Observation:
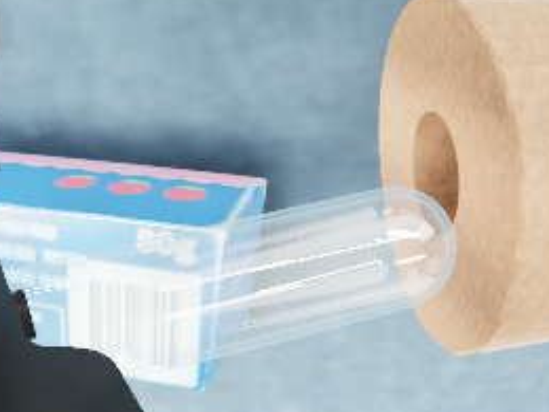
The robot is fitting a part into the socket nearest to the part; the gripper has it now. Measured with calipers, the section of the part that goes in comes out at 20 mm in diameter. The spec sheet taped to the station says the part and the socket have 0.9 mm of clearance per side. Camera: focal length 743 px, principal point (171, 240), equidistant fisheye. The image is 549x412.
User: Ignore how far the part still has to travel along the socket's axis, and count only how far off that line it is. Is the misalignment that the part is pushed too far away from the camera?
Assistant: No

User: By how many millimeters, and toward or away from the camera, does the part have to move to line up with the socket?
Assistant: 6.2 mm away from the camera.

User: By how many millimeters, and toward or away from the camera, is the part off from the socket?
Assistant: 6.2 mm toward the camera.

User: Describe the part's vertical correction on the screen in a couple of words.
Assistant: Move it up

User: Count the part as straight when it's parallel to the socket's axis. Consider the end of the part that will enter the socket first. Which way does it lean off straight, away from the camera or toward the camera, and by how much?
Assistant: Away from the camera, 7°

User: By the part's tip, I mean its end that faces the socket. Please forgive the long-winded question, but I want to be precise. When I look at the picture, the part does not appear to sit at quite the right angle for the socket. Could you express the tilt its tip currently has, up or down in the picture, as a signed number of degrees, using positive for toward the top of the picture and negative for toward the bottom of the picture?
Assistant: +7°

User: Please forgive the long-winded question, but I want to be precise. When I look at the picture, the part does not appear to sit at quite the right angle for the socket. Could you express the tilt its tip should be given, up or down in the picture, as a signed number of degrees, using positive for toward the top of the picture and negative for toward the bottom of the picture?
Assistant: -7°
